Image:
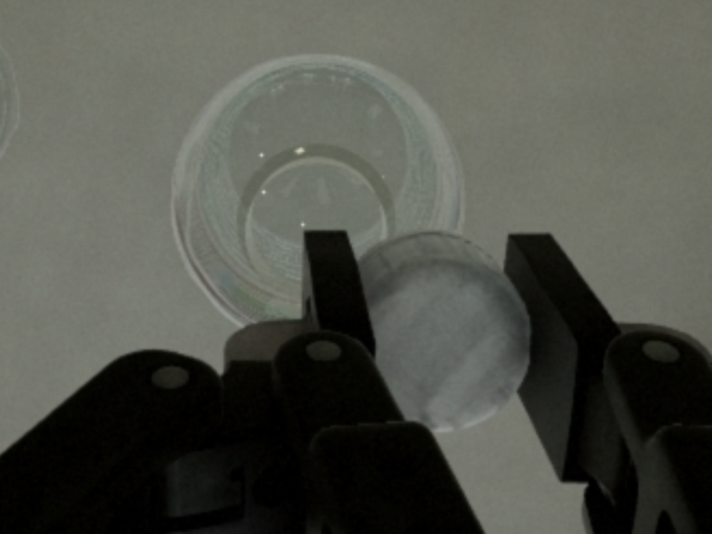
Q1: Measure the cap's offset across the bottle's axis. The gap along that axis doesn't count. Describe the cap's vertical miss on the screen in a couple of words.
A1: Too far down

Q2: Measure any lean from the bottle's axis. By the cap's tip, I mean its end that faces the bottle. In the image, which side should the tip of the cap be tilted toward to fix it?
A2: Right

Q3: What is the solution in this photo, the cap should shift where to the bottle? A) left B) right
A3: A

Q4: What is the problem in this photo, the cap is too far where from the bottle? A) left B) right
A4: B

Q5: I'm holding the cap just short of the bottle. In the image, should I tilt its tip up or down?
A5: Down

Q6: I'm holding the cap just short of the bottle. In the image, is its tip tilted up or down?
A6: Up

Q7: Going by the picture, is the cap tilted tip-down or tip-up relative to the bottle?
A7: tip-up
